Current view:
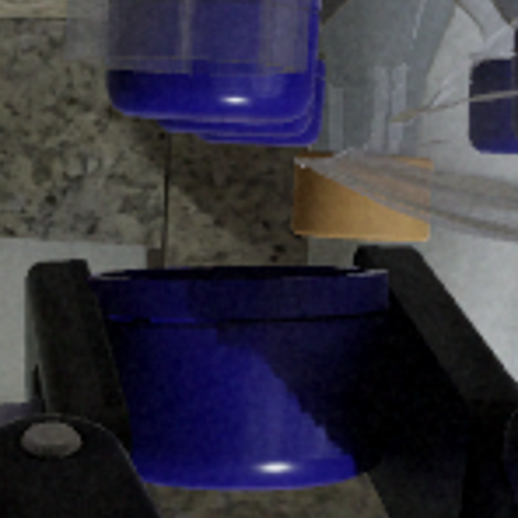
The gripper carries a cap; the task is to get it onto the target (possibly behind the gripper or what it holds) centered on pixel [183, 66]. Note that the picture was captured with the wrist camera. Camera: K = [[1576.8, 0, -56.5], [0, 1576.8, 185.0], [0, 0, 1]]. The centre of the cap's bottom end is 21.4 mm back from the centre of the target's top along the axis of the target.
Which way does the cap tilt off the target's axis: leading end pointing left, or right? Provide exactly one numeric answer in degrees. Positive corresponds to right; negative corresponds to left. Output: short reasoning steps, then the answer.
Leading end at [232, 272]
20 mm back along its center line: [237, 469]
If it were straight, that would be at [221, 468]
The difference has a component of 15.2 px right
At about 10.0 px/mm, that's 15.2 / 10.0 = 1.5 mm
Its tail end leans asin(1.5 / 20) = 4° that way, so its leading end points left
Answer: -4
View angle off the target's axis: 86°
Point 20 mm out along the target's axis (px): [174, 251]
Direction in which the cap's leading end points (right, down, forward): [-0.02, -1.00, 0.01]
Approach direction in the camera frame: [0.05, -1.00, -0.01]
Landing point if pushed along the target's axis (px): [243, 62]
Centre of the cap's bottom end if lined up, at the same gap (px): [173, 264]
